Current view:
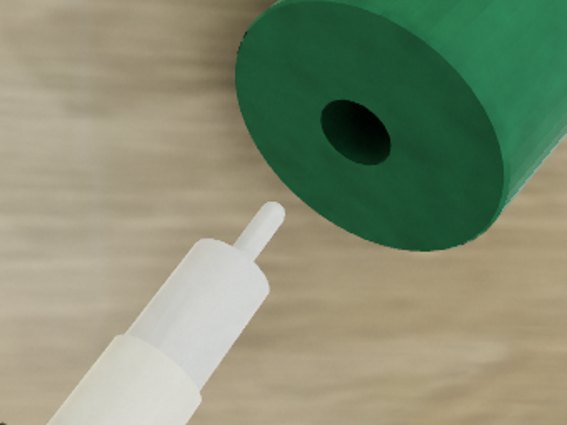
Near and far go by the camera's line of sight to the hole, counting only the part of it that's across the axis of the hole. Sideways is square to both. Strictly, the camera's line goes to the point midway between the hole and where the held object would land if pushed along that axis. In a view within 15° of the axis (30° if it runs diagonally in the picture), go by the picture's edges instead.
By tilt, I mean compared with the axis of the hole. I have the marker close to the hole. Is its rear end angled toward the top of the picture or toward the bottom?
Bottom
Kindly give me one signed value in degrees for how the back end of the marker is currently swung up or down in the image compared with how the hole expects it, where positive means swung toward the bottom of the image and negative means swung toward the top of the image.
+8°
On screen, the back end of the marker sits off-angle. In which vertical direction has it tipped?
Down
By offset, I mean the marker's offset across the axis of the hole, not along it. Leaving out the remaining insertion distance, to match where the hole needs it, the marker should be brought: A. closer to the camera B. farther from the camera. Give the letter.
B
